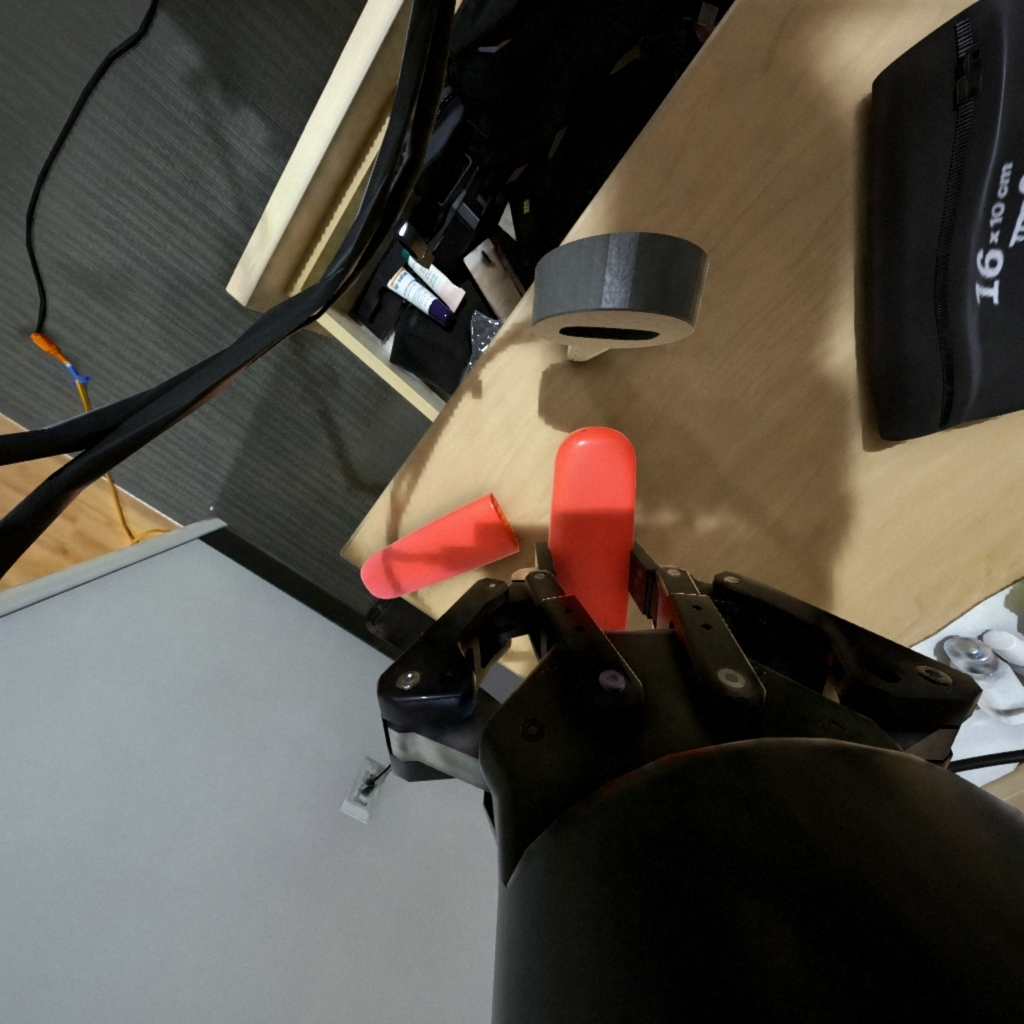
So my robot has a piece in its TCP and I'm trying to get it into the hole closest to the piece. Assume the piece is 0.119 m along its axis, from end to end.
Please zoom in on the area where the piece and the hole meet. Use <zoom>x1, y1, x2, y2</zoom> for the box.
<zoom>350, 290, 740, 680</zoom>
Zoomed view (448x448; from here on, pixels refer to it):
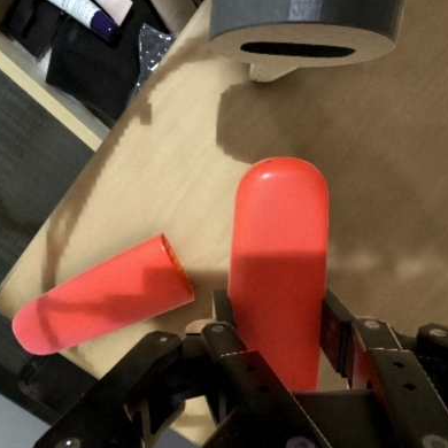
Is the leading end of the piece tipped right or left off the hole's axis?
left
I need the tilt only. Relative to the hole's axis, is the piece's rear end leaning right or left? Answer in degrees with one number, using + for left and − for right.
-4.7
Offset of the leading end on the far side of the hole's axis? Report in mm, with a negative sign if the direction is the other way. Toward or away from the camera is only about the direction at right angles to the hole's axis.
12
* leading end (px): (282, 157)
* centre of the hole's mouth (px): (296, 50)
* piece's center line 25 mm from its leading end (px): (278, 221)
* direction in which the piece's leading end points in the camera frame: [-0.01, -0.96, -0.29]
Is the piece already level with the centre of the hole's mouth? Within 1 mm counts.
no
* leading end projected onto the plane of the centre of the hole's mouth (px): (296, 58)
